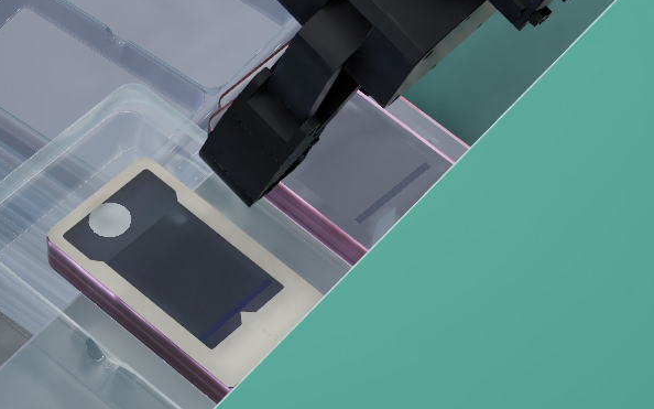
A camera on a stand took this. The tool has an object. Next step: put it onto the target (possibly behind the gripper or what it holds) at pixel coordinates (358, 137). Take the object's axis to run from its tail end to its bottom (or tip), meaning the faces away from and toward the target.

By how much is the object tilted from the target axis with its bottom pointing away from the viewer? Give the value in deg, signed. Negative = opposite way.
-2.1
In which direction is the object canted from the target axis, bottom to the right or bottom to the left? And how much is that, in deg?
right, 1.0 degrees
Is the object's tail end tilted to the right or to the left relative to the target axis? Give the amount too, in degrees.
left, 1.0 degrees
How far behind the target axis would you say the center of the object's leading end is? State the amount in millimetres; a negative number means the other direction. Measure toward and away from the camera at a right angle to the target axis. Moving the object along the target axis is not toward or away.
-26.9
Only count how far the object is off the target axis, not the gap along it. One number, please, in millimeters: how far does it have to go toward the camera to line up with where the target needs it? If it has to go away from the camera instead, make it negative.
-26.9 mm
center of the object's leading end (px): [354, 191]
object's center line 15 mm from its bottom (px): [355, 165]
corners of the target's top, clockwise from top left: [212, 100], [312, 24], [505, 174], [407, 257]
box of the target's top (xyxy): [212, 24, 505, 257]
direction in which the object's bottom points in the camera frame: [-0.06, 0.65, 0.76]
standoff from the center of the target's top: 2.5 mm
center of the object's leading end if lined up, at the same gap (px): [358, 133]
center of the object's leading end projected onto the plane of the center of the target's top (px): [354, 195]
